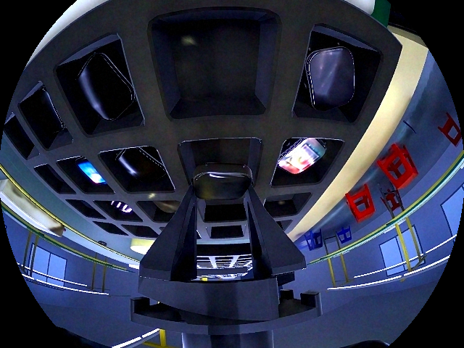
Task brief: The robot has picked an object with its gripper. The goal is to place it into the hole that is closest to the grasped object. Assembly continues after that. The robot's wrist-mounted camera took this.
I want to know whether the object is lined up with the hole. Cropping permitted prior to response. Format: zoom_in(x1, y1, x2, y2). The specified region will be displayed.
zoom_in(140, 80, 300, 240)
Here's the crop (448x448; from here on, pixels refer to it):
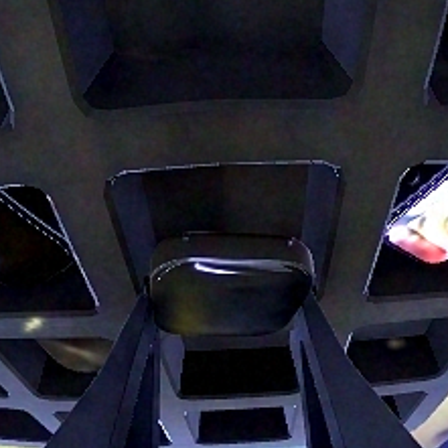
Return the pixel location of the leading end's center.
[225, 270]
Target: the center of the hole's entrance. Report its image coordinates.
[228, 252]
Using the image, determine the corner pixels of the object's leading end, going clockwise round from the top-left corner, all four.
[159, 224], [310, 231], [273, 302], [161, 300]
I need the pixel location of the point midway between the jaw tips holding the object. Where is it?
[225, 299]
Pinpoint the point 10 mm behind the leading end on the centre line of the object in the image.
[227, 302]
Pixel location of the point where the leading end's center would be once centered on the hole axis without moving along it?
[228, 270]
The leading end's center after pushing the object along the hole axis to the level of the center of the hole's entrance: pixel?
[225, 252]
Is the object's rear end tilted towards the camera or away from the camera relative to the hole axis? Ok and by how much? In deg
away, 10.5°
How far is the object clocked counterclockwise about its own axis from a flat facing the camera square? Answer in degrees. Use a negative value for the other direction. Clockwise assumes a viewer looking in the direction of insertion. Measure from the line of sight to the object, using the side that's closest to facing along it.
-7.6
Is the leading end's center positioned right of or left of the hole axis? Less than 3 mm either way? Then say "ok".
ok
